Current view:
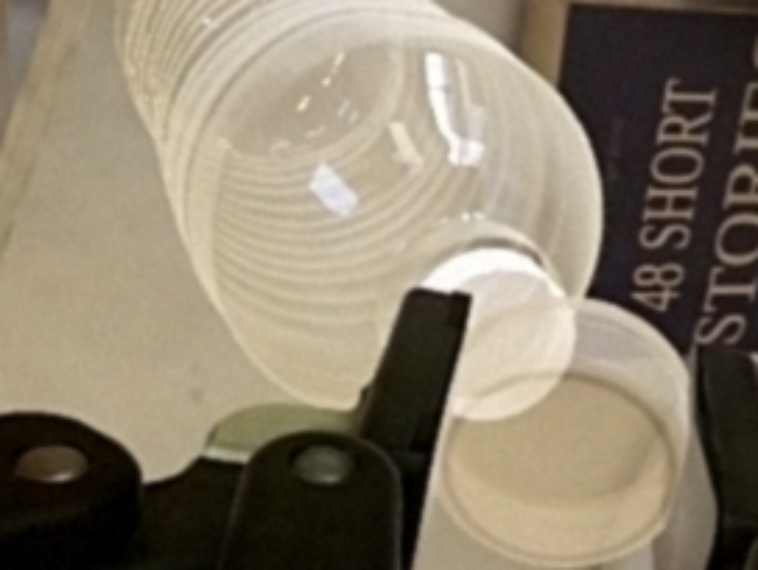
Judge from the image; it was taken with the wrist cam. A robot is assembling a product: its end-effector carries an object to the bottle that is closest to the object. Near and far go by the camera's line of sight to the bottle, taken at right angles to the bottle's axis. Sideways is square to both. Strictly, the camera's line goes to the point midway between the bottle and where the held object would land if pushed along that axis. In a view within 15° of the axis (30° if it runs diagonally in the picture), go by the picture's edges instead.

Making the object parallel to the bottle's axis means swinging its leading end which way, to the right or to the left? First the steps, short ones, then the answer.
Leading end at [564, 409]
10 mm back along its center line: [559, 463]
If it were straight, that would be at [600, 455]
The difference has a component of 37.8 px to the left
At about 9.85 px/mm, that's 37.8 / 9.85 = 3.8 mm
Its back end leans asin(3.8 / 10) = 22° that way, so its leading end points to the right
Answer: left

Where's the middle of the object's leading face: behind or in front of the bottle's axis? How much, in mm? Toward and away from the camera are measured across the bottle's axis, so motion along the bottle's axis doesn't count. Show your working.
Leading end at [564, 409], bottle at [497, 347]
Gap along the axis ≈ 28.2 mm
Pushed straight on, it lands at [480, 304]
Its miss has a component of 43.8 px toward the viewer
Scale that way ≈ 6.71 px/mm
Offset = 43.8 / 6.71 = 6.5 mm
Answer: in front, 6.5 mm

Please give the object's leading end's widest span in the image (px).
258 px

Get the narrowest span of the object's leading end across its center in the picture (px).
214 px

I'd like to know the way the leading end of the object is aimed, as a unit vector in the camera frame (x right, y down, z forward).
[0.07, -0.58, 0.81]

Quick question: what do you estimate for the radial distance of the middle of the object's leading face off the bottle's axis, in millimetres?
6.7 mm
